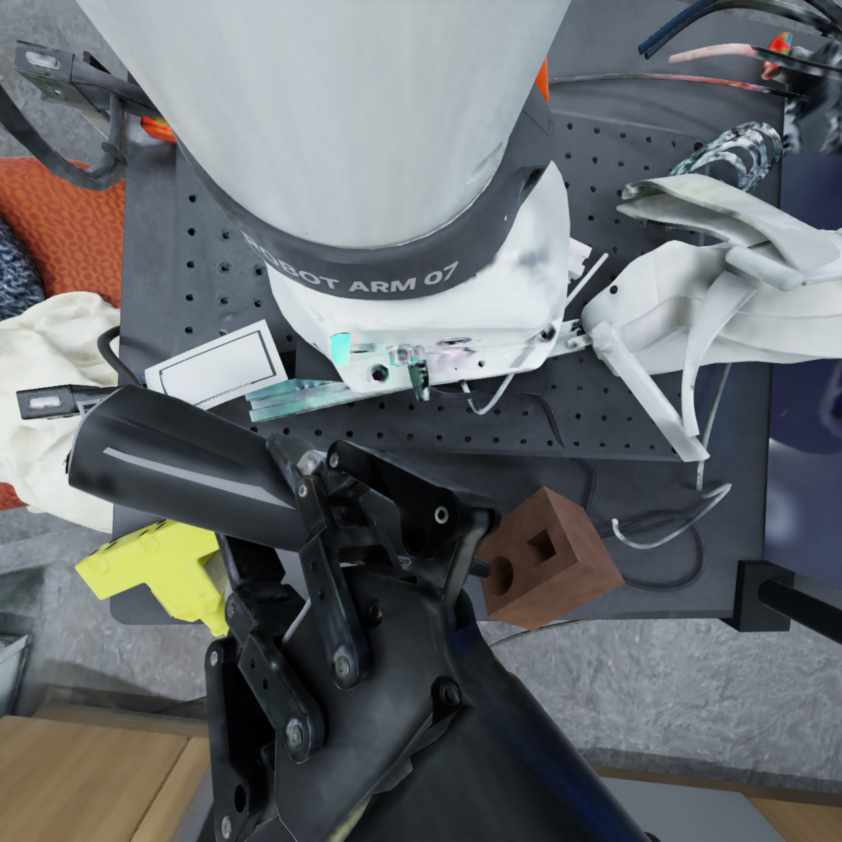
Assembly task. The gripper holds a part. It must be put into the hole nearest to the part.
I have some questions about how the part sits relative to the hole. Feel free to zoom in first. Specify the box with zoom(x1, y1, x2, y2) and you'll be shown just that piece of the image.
zoom(460, 530, 560, 630)
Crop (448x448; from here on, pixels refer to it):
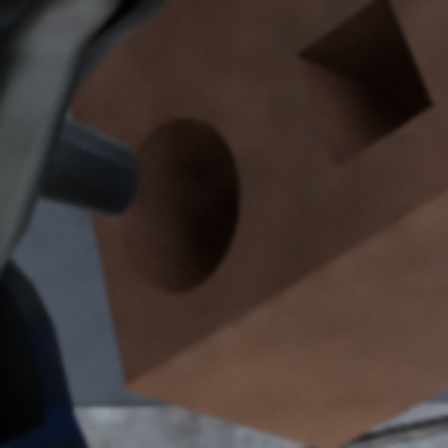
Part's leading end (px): (114,179)
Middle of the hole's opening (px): (177,202)
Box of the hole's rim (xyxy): [119, 117, 239, 293]
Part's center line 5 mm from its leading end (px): (89,171)
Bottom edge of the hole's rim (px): (156,290)
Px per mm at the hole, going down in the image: 7.0
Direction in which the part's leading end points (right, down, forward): [0.81, 0.43, 0.39]
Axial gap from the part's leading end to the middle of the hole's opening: 16.0 mm
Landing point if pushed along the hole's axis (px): (192,209)
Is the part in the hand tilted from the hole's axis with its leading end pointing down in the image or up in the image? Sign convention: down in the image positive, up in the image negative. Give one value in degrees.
-1
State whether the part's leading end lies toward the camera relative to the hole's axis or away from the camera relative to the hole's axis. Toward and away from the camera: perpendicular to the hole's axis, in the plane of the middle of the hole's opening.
Toward
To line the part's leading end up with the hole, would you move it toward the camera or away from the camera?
Away
